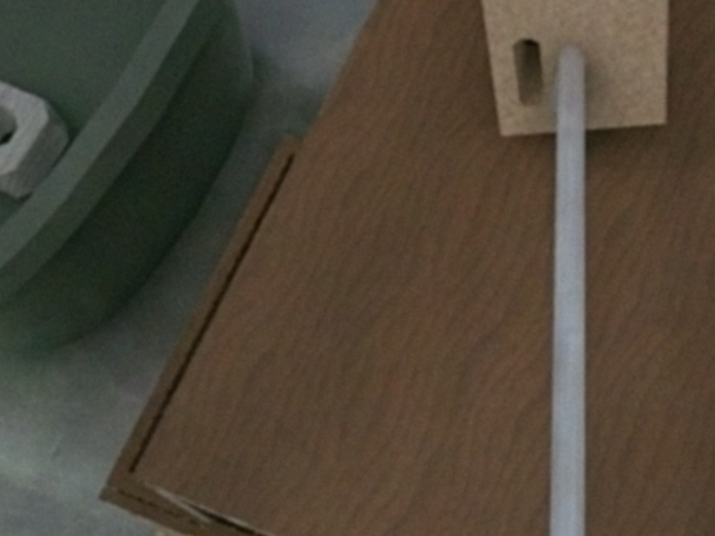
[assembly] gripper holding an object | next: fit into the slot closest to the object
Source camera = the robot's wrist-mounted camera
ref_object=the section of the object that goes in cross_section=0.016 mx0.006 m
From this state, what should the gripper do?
Swing the object's back end 6° toward the camera, pivoting on its leading end. Twist it 17° counterclockwise, as seen from its back end. Move the object 9.6 mm left and 1.2 mm away from the camera. Then push it straight in.
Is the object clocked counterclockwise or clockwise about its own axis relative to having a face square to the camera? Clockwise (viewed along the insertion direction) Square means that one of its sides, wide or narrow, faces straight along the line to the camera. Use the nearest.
clockwise
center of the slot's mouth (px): (529, 73)
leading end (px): (566, 76)
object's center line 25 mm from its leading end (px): (566, 144)
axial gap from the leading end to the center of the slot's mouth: 2.9 mm
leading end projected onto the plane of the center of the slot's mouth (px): (566, 70)
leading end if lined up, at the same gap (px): (529, 79)
